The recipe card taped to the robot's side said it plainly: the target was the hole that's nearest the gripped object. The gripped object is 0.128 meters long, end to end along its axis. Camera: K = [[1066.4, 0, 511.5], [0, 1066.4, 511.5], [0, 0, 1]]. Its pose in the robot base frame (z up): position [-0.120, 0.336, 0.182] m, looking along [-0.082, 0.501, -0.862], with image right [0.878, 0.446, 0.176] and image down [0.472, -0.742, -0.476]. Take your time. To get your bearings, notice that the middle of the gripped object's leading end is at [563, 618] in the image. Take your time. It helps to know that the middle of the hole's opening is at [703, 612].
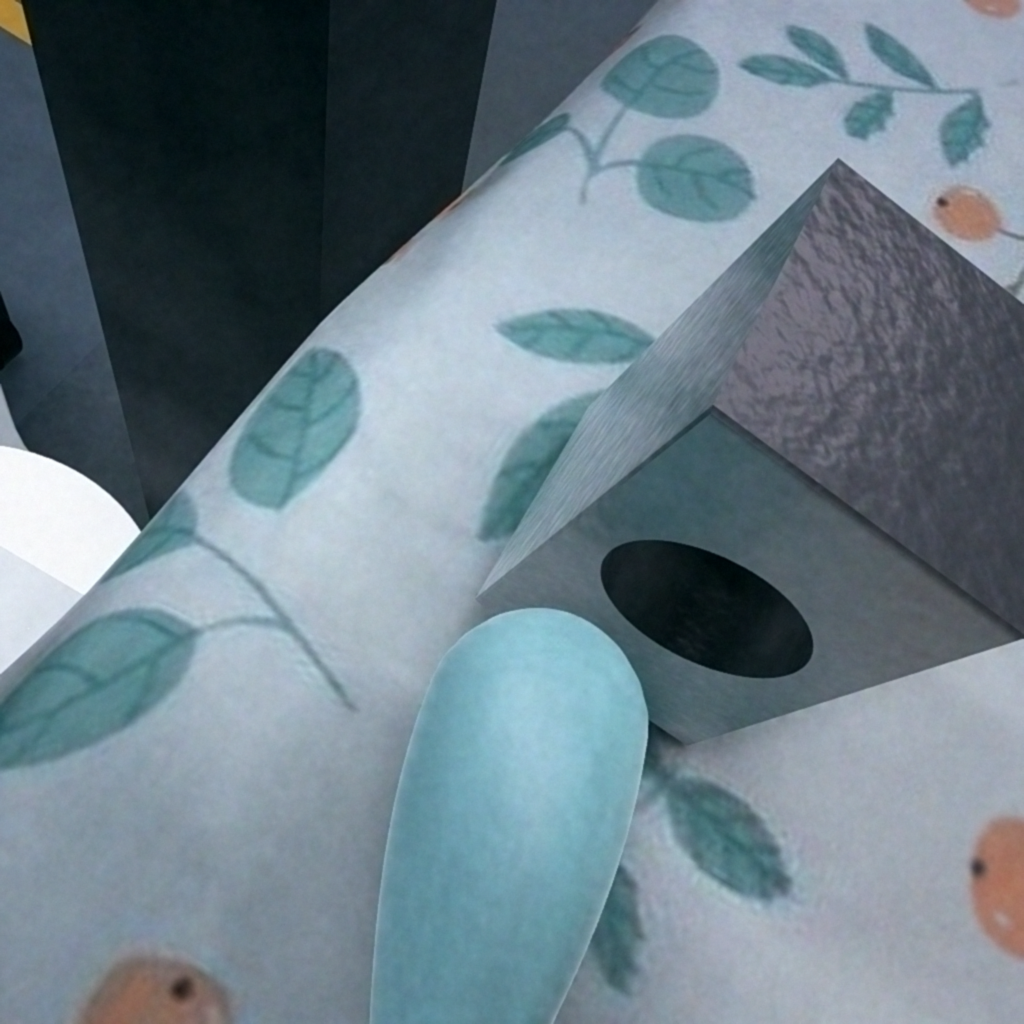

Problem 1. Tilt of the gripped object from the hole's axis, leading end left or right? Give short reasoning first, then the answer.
Leading end at [563, 618]
50 mm back along its center line: [466, 972]
If it were straight, that would be at [394, 937]
The difference has a component of 79.8 px right
At about 8.05 px/mm, that's 79.8 / 8.05 = 9.9 mm
Its rear end leans asin(9.9 / 50) = 11° that way, so its leading end points left
Answer: Left
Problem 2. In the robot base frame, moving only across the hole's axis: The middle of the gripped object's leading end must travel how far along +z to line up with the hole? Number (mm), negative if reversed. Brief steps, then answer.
Move right ≈ 17.8 mm, along [1.00, 0.00, 0.07]
Move to the far side ≈ -3.8 mm, along [0.07, 0.00, -1.00]
z: 17.8 × 0.07 + -3.8 × -1.0 = 5.0 mm
Answer: 5.0
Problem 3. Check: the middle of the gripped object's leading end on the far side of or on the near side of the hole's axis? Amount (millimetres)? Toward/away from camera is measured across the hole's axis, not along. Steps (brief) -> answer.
Leading end at [563, 618], hole at [703, 612]
Gap along the axis ≈ 9.4 mm
Pushed straight in, it lands at [589, 570]
Its miss has a component of 12.6 px to the far side
Scale that way ≈ 3.32 px/mm
Offset = 12.6 / 3.32 = 3.8 mm
Answer: 3.8 mm to the far side
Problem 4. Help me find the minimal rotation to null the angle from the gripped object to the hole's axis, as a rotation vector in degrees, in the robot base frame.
[-3, 0, -12]
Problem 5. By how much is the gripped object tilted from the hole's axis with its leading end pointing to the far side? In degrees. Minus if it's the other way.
-4
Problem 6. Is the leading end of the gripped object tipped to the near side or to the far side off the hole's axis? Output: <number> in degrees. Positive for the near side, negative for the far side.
4
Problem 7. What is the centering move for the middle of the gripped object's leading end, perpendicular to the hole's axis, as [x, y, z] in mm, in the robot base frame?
[17.5, 0.0, 5.1]
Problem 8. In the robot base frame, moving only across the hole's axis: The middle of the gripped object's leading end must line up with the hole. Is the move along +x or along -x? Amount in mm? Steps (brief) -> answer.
Move right ≈ 17.8 mm, along [1.00, 0.00, 0.07]
Move to the far side ≈ -3.8 mm, along [0.07, 0.00, -1.00]
x: 17.8 × 1.0 + -3.8 × 0.07 = 17.5 mm
Answer: 17.5 mm +x
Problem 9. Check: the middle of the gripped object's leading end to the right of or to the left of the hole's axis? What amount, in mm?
17.8 mm left
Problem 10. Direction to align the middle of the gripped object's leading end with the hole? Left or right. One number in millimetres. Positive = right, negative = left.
17.8
